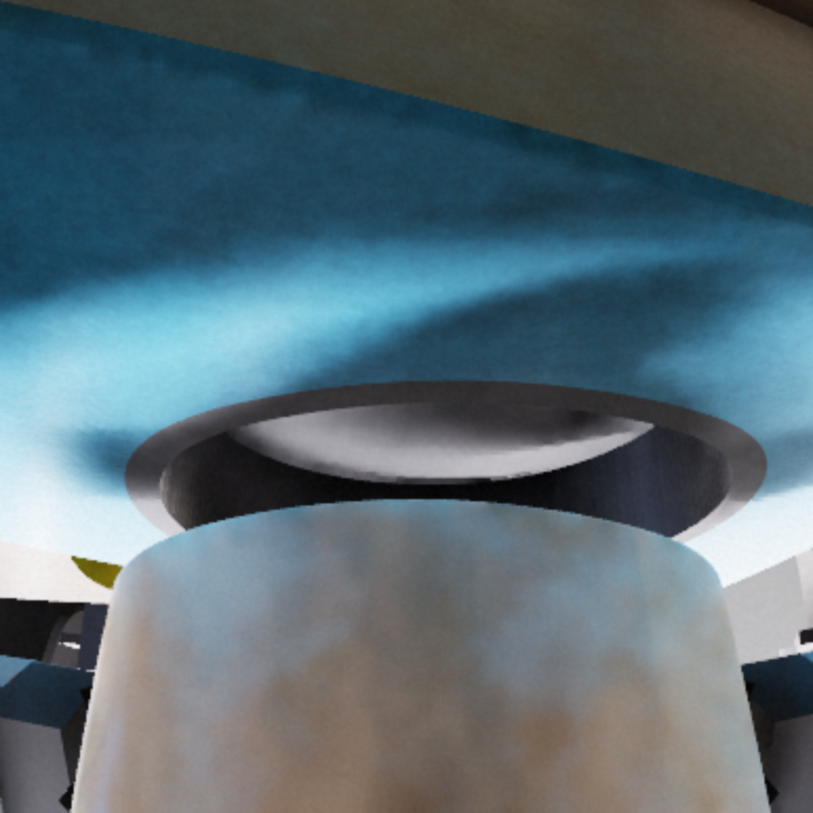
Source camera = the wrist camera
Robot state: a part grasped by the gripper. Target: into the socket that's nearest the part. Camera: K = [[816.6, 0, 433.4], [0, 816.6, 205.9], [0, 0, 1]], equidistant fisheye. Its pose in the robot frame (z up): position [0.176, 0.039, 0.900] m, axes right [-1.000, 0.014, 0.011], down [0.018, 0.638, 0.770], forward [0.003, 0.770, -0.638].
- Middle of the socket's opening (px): (445, 523)
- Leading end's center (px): (416, 650)
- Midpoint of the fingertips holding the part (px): (417, 739)
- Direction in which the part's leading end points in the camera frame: [-0.03, -0.61, 0.79]
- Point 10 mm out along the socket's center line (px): (446, 602)
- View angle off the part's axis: 69°
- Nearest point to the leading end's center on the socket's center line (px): (447, 654)
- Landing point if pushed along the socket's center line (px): (415, 515)
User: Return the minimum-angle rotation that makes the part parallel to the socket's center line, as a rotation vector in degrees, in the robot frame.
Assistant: [-13, 1, 0]
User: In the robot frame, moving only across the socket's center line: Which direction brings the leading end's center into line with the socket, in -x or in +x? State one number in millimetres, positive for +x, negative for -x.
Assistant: -3.5
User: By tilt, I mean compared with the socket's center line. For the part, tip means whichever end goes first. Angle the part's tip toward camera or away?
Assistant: toward
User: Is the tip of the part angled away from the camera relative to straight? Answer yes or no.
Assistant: yes
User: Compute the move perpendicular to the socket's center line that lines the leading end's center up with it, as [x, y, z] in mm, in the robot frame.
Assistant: [-3.5, 3.5, 0.0]
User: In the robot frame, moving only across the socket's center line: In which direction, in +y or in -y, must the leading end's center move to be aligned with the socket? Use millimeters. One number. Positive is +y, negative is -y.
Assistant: 3.5
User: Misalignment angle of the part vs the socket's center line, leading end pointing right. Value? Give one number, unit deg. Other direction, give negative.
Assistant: -1
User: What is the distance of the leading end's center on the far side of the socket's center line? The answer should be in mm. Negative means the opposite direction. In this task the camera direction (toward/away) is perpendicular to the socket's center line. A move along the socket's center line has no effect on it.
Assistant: -3.5
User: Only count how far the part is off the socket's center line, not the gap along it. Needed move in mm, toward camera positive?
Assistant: -3.5 mm
